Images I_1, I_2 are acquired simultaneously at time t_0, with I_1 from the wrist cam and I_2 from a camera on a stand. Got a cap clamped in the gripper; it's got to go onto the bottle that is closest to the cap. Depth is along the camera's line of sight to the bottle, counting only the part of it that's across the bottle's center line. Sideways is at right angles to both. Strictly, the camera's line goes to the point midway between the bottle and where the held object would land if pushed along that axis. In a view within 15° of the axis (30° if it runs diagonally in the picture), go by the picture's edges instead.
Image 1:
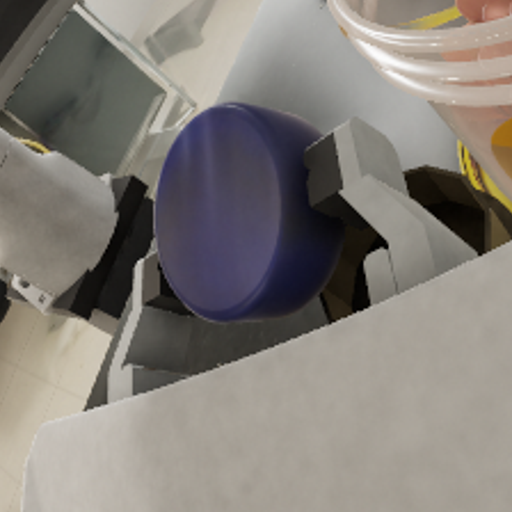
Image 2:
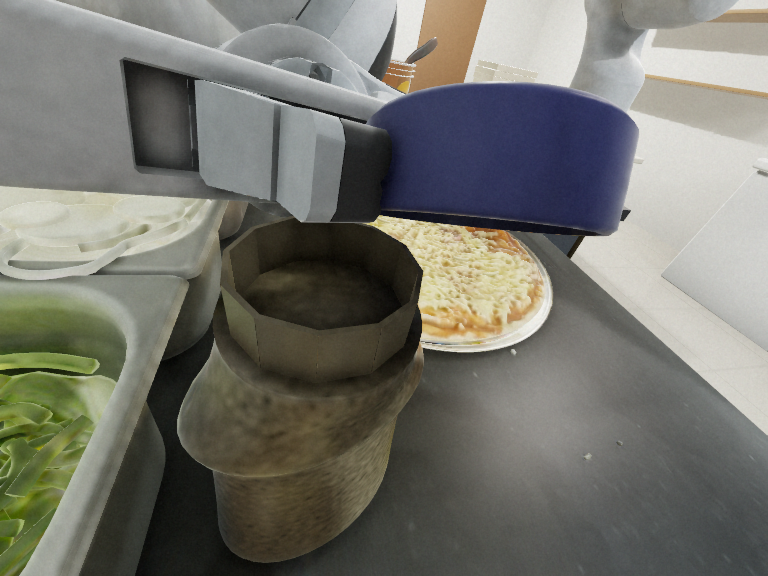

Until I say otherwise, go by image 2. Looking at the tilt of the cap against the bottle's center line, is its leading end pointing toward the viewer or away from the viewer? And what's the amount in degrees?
Toward, 27 degrees
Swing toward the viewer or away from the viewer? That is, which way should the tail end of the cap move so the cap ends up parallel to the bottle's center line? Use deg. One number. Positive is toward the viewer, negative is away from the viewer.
27
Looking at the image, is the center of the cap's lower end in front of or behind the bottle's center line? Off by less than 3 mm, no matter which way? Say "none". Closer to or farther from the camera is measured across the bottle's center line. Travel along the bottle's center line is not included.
Behind
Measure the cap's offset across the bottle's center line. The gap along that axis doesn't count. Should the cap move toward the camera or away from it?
toward
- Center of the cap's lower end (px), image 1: (267, 214)
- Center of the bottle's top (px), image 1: (398, 249)
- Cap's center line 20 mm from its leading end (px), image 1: (209, 211)
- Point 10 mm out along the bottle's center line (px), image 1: (378, 230)
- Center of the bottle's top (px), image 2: (328, 261)
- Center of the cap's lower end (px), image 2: (473, 223)
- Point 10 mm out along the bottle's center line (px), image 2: (331, 226)
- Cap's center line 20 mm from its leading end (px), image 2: (487, 136)
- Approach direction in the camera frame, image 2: [-0.17, 0.77, 0.62]
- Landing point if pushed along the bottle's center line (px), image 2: (453, 274)
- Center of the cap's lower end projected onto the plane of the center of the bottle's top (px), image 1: (300, 241)
